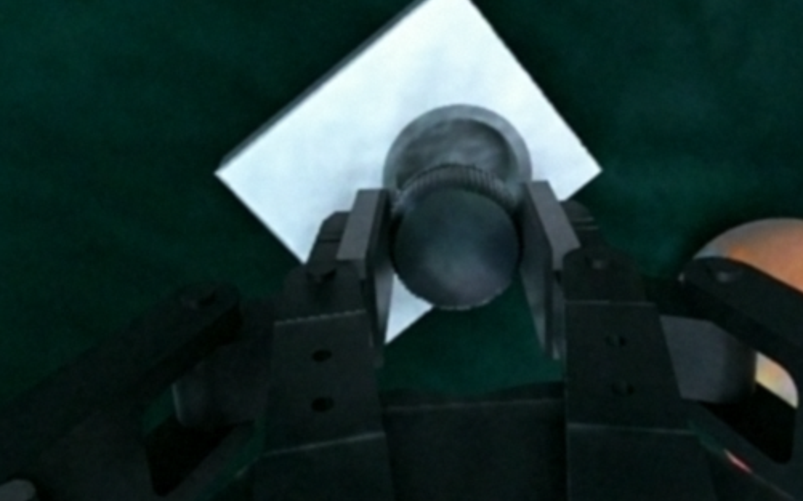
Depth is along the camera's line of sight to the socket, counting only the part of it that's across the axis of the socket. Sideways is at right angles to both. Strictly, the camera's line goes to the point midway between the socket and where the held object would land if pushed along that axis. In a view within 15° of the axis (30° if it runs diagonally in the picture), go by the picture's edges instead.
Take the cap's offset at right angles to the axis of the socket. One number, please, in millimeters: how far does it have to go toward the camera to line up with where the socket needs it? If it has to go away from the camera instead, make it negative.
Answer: +5.8 mm
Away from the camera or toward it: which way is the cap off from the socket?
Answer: away
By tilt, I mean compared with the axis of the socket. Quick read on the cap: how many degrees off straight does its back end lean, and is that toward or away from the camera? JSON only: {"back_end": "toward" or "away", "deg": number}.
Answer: {"back_end": "toward", "deg": 4}
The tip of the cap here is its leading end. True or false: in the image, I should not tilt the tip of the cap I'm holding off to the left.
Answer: False
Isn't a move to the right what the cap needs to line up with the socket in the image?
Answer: Yes
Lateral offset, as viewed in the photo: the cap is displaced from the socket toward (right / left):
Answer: Left
